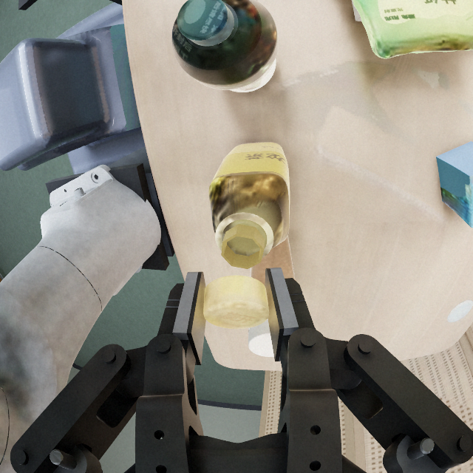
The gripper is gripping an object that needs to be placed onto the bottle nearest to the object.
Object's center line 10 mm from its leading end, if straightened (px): (231, 307)
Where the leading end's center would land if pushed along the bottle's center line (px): (242, 257)
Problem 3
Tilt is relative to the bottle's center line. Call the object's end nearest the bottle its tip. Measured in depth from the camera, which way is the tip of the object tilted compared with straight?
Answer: Toward the camera
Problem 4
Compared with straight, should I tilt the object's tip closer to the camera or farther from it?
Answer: Farther from the camera.
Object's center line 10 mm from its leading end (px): (235, 310)
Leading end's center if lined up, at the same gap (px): (235, 286)
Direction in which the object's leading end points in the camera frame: [-0.01, -0.71, 0.70]
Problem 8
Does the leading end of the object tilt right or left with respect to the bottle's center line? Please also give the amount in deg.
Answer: Left, 10°
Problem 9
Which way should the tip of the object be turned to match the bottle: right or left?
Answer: Right
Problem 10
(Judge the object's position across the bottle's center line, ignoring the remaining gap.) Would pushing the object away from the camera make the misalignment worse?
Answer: Yes
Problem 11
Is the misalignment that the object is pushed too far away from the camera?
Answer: Yes
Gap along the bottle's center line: 26.9 mm
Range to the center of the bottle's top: 13.3 cm
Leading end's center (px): (235, 291)
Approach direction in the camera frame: [0.14, -0.55, 0.82]
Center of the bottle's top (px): (242, 252)
